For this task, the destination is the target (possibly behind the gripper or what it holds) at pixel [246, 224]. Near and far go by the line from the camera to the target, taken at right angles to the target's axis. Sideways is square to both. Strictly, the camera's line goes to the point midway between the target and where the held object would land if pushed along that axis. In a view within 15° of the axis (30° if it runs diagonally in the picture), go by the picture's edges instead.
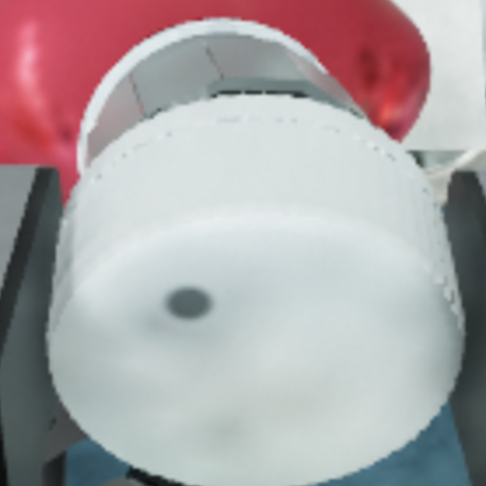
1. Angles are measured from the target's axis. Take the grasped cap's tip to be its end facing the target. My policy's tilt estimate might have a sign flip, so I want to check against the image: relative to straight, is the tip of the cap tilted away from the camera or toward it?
The tip is tilted toward the camera.

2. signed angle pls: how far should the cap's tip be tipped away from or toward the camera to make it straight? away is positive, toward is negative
+11°

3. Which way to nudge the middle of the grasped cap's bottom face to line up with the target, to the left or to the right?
right

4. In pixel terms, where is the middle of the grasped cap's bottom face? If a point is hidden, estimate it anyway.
(250, 248)

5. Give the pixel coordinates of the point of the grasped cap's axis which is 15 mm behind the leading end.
(255, 351)

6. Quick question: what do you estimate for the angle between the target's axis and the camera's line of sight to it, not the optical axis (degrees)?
29°

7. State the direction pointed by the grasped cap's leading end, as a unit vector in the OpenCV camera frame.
[0.00, -0.68, 0.73]

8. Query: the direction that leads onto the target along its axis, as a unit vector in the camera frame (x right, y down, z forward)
[-0.16, -0.47, 0.87]

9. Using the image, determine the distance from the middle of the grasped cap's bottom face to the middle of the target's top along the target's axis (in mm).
6 mm

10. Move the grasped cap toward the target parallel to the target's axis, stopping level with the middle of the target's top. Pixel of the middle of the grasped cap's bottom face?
(240, 224)
